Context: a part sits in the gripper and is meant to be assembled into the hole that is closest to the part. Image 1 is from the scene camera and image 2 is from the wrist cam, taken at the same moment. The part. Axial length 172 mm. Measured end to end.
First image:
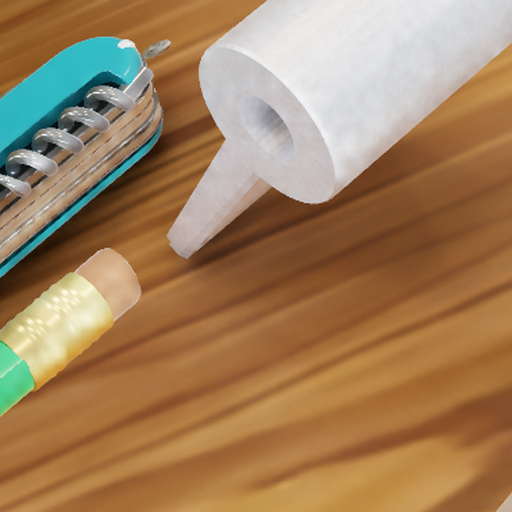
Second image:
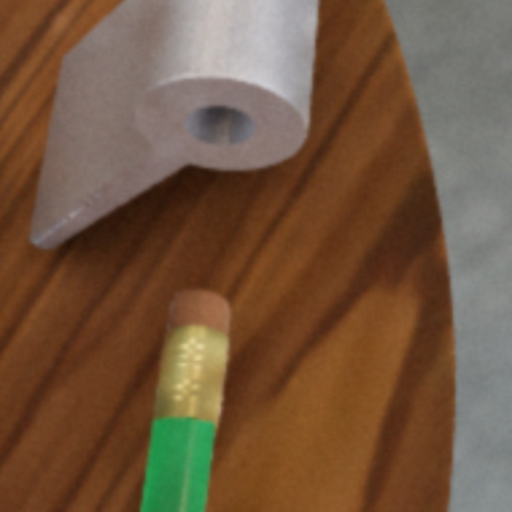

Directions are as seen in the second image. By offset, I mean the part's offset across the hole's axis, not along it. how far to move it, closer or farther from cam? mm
closer, 4 mm
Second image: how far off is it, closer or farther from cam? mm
farther, 4 mm
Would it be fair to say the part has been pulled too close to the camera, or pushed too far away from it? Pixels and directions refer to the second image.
pushed
